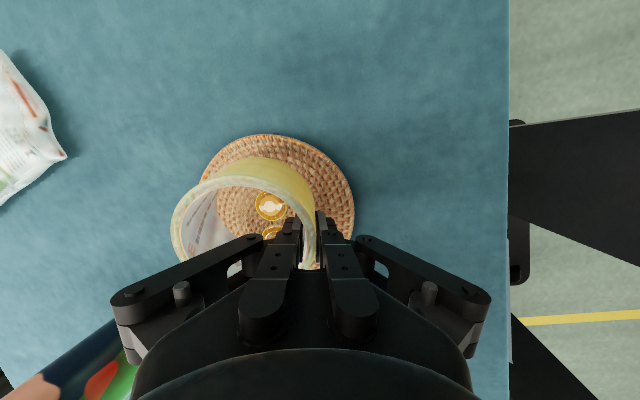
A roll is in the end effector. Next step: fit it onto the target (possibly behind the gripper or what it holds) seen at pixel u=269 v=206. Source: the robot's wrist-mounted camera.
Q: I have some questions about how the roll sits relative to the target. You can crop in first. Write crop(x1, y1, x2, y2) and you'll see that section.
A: crop(160, 100, 330, 270)
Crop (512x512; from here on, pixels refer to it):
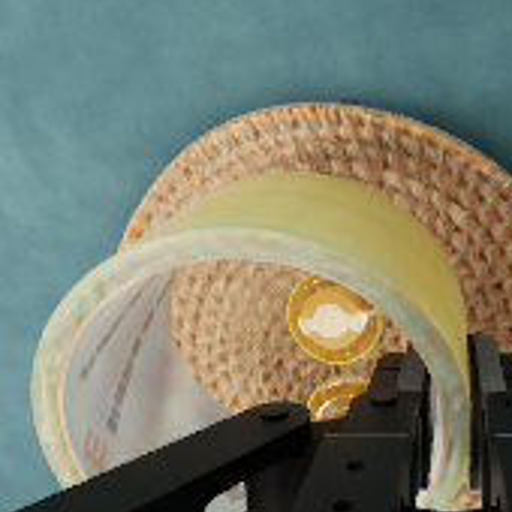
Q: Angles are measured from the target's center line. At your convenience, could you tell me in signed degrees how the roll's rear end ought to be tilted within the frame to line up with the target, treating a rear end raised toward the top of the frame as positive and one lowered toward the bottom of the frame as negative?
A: +9.0°
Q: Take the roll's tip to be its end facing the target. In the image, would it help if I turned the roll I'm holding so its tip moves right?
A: Yes
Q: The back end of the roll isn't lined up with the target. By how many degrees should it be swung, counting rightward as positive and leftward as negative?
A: -10.1°
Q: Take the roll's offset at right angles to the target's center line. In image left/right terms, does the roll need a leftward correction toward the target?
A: No
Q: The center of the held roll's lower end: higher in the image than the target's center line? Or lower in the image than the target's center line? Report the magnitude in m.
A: Higher, 0.0007 m
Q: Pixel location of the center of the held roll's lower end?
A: [310, 327]
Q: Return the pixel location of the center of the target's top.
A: [330, 320]
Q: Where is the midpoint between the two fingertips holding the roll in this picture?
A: [451, 381]
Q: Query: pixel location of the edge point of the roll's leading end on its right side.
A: [466, 321]
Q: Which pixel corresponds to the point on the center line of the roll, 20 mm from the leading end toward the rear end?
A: [294, 360]
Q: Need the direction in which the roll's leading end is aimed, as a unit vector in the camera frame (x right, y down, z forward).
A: [-0.05, -0.39, 0.92]
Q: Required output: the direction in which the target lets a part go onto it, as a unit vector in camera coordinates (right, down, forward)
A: [0.13, -0.24, 0.96]
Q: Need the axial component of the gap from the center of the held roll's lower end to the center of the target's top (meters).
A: 0.0107 m
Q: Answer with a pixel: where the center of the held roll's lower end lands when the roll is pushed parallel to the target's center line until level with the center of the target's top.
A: [324, 317]
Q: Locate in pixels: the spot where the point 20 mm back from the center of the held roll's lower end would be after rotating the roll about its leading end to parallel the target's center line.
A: [279, 348]
